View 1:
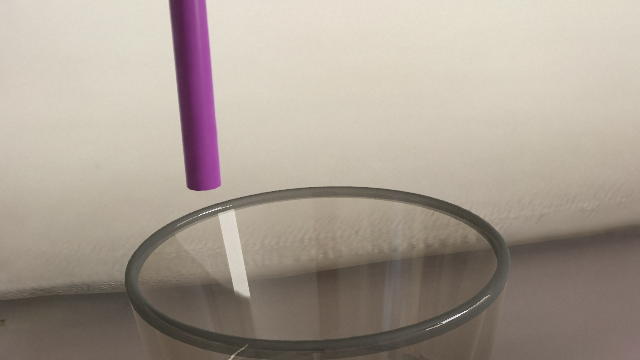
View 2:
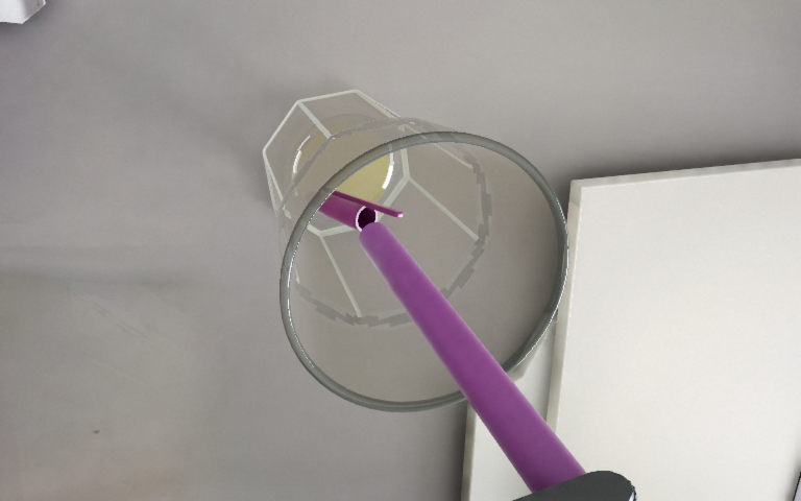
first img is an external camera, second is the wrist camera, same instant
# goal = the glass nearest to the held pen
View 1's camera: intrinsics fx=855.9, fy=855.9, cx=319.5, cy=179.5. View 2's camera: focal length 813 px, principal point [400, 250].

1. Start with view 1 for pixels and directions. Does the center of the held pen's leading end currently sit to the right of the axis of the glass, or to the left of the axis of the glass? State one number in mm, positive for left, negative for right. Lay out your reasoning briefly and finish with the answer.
Leading end at [204, 184], glass at [316, 248]
Gap along the axis ≈ 12.4 mm
Pushed straight in, it lands at [209, 232]
Its miss has a component of 105.7 px left
Scale that way ≈ 4.18 px/mm
Offset = 105.7 / 4.18 = 25.3 mm
Answer: +25.3
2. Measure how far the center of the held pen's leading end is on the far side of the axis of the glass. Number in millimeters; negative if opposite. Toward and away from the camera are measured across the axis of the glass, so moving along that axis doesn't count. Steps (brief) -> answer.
View 1: leading end at [204, 184], glass at [316, 248]
View 2: leading end at [374, 237], glass at [432, 283]
Let g be the gap along the axis, d the offset away from view 1's camera, and s the offset to the right in view 1
s ≈ -25.3 mm
In view 1 it looks 17.0 mm out along the axis: 0.92 g + 0.4 d + 0.03 s = 17.0
In view 2 it looks -18.5 mm out along the axis: 0.53 g - 0.55 d + 0.65 s = -18.5
Solving: g = 12.5 mm, d = 15.7 mm
Answer: +15.7
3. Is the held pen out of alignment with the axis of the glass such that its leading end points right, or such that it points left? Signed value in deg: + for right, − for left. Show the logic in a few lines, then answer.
Leading end at [204, 184]
30 mm back along its center line: [193, 62]
If it were straight, that would be at [192, 62]
The difference has a component of 1.2 px right
At about 4.35 px/mm, that's 1.2 / 4.35 = 0.3 mm
Its back end leans asin(0.3 / 30) = 1° that way, so its leading end points left
Answer: -1
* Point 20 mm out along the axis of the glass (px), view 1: [311, 167]
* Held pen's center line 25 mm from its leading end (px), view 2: [405, 277]
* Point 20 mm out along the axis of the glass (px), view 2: [457, 314]
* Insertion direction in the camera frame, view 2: [-0.30, -0.38, 0.88]
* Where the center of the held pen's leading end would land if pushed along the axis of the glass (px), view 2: [362, 220]
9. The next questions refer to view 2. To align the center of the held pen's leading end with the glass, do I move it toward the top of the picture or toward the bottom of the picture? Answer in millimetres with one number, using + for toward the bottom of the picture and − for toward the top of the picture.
+21.7
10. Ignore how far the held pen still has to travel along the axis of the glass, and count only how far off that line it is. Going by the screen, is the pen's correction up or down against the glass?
The correction is down on the screen.
